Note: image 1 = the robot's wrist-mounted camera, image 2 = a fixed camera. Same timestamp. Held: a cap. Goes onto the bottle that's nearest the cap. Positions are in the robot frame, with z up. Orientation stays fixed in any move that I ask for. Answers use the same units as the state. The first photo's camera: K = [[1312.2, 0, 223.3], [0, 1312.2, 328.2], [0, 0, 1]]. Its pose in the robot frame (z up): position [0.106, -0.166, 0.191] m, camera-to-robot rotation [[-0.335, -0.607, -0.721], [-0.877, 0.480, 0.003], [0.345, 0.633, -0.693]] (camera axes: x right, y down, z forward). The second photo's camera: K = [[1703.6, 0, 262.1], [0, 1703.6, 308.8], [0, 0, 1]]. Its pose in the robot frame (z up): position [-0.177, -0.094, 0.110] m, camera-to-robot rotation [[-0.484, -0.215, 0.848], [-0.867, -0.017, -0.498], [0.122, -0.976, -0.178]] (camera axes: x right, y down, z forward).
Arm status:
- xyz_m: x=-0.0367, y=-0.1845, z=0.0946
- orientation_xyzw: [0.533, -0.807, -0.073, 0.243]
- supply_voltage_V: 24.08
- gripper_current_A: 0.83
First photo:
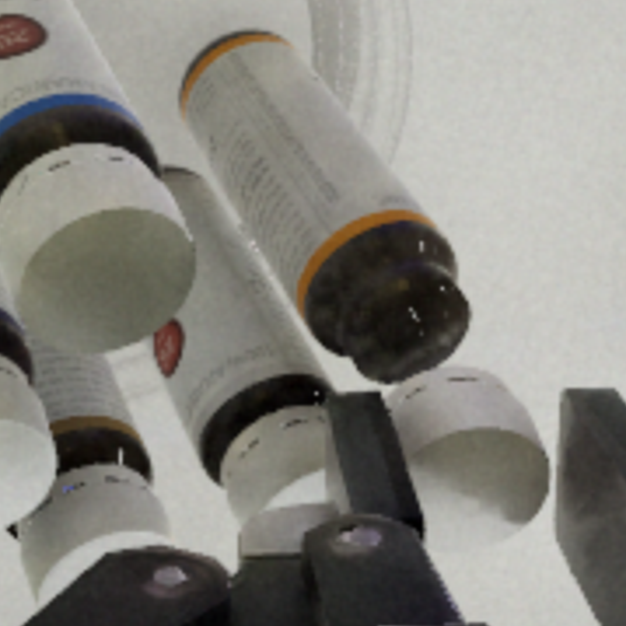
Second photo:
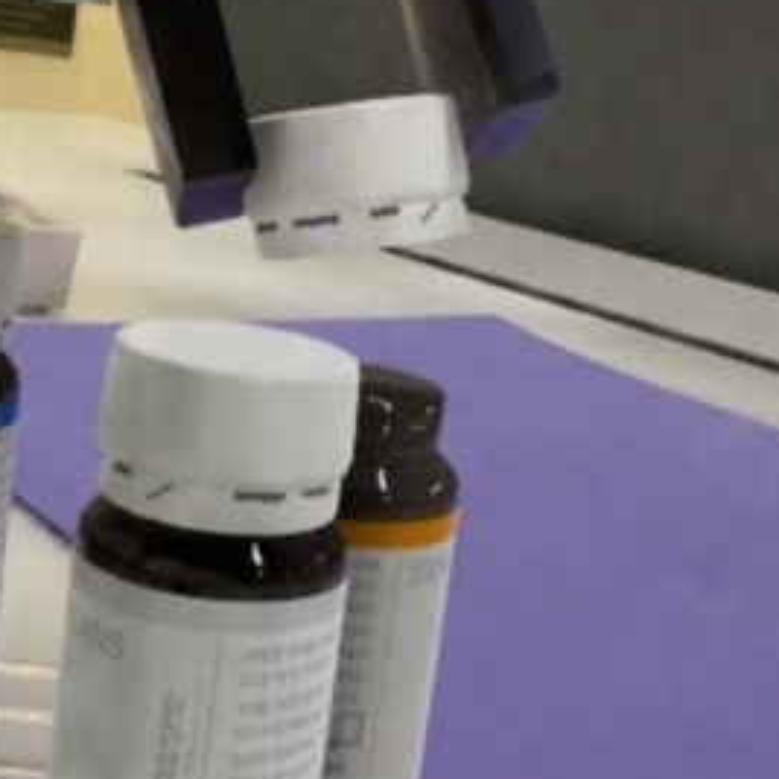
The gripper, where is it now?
x=-0.0367, y=-0.1845, z=0.0946
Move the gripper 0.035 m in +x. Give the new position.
x=-0.0017, y=-0.1845, z=0.0946
